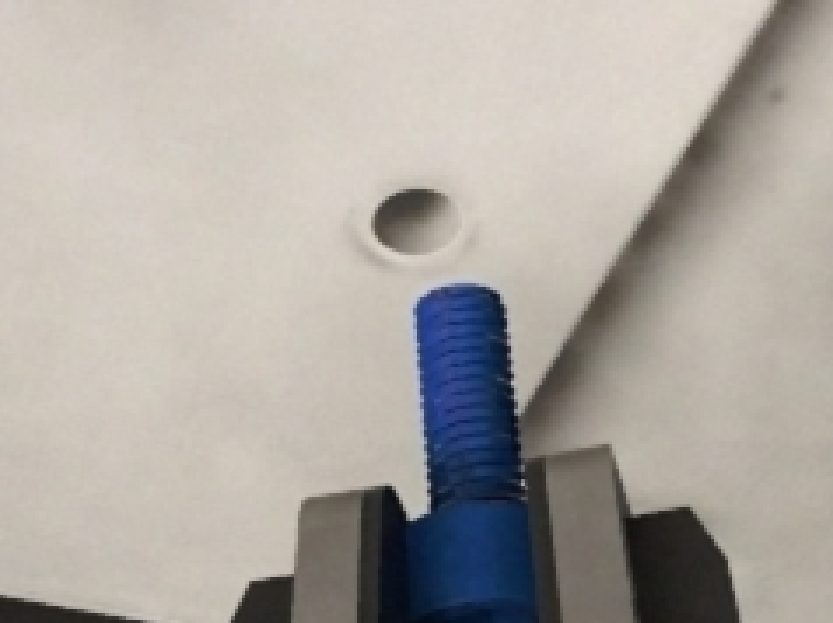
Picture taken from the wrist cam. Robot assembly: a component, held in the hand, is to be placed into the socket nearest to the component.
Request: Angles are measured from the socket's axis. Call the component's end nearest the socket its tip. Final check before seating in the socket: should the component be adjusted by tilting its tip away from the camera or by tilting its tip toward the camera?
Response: It should be adjusted by tilting its tip 19° away from the camera.

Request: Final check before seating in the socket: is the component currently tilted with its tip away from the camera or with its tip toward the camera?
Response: It is tilted with its tip 19° toward the camera.

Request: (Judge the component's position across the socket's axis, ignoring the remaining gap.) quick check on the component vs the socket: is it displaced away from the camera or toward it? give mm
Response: toward the camera, 8.2 mm

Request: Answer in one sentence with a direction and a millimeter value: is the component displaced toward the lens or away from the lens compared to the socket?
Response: It is displaced 8.2 mm toward the lens.

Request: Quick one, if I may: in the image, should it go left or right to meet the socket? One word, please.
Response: left

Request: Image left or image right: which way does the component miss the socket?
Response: Image right

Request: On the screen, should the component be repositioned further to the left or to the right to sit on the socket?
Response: It should be repositioned further to the left.
